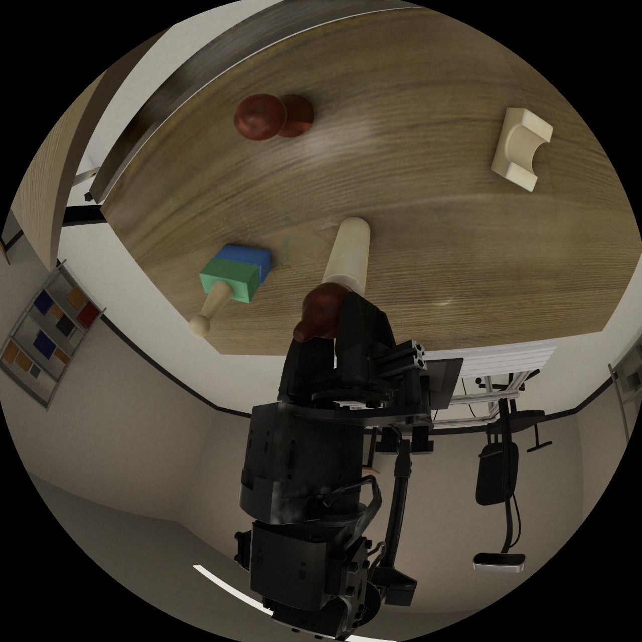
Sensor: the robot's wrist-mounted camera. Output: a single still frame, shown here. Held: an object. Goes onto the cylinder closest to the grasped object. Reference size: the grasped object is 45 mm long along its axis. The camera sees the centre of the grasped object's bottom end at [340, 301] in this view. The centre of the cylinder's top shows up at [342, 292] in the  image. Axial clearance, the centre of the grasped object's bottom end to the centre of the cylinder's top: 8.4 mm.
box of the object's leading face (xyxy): [323, 282, 359, 320]
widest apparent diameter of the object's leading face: 41 px
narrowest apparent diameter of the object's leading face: 33 px
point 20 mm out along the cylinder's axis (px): [337, 315]
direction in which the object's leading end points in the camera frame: [0.53, -0.44, 0.73]
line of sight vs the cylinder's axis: 43.3°
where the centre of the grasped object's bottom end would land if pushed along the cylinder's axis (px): [342, 293]
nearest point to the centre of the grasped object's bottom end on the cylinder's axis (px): [340, 301]
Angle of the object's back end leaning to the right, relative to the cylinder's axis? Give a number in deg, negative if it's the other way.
-21.9
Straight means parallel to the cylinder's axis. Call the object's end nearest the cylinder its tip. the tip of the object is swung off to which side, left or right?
right
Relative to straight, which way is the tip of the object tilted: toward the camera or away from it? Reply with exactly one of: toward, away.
away
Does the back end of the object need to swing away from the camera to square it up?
Yes
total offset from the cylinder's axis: 0.5 mm
